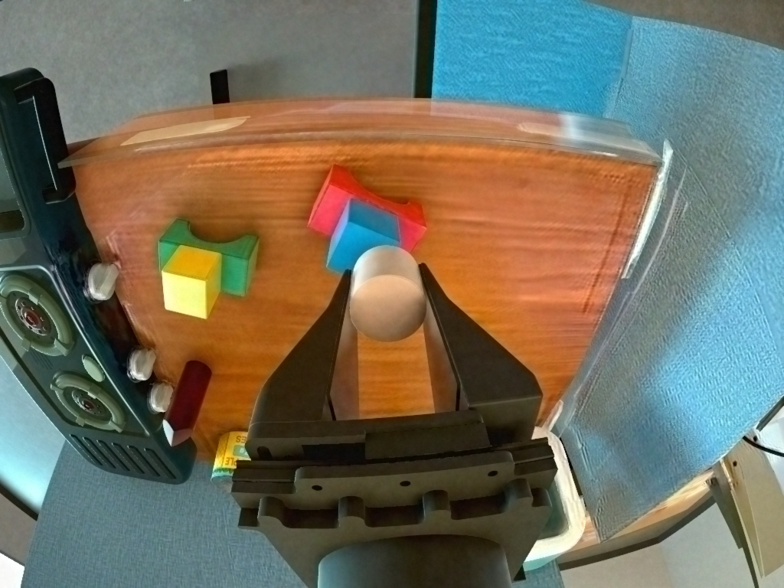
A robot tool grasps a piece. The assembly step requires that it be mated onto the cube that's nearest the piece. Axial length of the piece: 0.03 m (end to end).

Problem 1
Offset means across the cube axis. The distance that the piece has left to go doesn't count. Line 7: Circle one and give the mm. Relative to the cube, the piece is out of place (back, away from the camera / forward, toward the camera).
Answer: Forward, toward the camera, 7 mm
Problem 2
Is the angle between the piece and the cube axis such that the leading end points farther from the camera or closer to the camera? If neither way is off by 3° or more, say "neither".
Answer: farther
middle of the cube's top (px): x=363, y=255
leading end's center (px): x=386, y=275
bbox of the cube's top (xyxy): [325, 220, 402, 286]
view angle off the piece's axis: 25°
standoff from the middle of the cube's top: 28 mm
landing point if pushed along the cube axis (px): x=384, y=243
